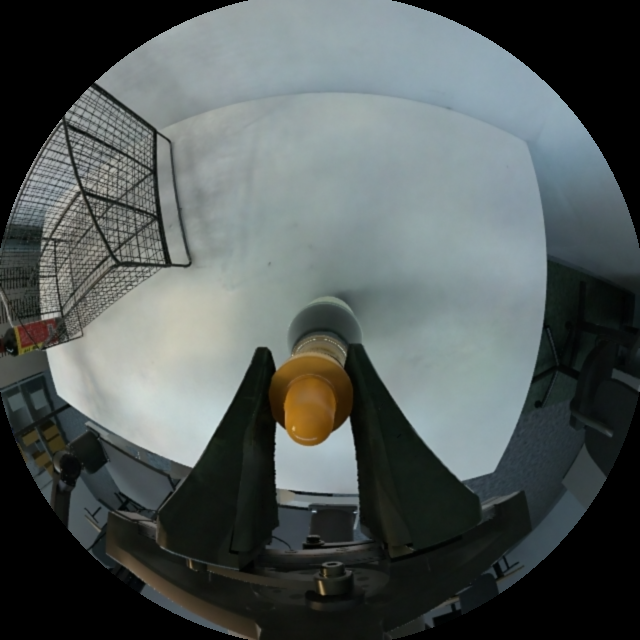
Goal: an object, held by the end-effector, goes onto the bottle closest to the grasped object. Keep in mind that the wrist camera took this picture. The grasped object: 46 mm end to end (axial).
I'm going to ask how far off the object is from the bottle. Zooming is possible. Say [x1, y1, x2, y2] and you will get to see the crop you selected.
[200, 270, 440, 510]
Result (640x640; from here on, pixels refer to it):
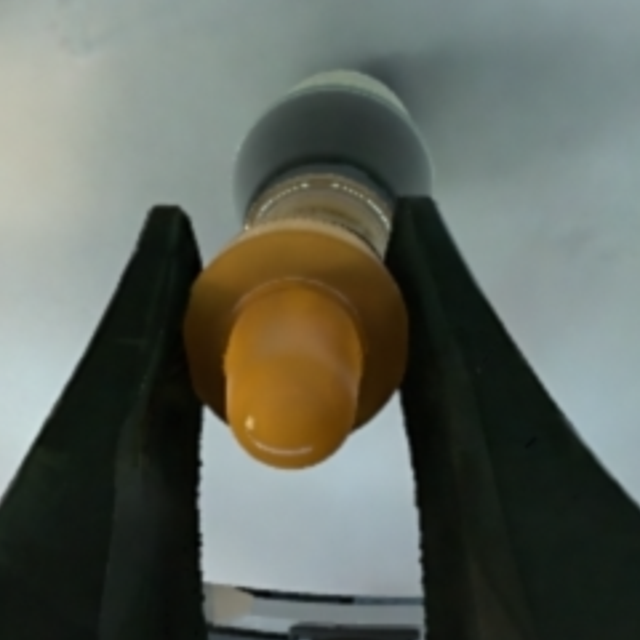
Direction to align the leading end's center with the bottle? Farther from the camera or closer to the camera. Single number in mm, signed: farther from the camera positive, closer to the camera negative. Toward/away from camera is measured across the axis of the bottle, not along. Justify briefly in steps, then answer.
Leading end at [296, 312], bottle at [313, 291]
Gap along the axis ≈ 5.0 mm
Pushed straight on, it lands at [299, 299]
Its miss has a component of 10.2 px farther from the camera
Scale that way ≈ 5.46 px/mm
Offset = 10.2 / 5.46 = 1.9 mm
Answer: -1.9
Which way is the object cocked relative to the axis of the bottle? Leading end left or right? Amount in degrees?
2° left
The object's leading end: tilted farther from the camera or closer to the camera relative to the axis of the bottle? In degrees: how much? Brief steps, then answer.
If it were straight, the object would be seen about 27° from end-on
It's seen about 13° from end-on
Its tail end leans 27 - 13 = 14° closer to the camera, so its leading end points farther from the camera
Answer: 14° farther
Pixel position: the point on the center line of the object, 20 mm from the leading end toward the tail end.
[294, 346]
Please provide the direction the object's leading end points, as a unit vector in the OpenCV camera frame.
[-0.02, 0.08, 1.00]
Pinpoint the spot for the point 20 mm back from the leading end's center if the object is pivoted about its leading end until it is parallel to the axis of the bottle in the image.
[281, 379]
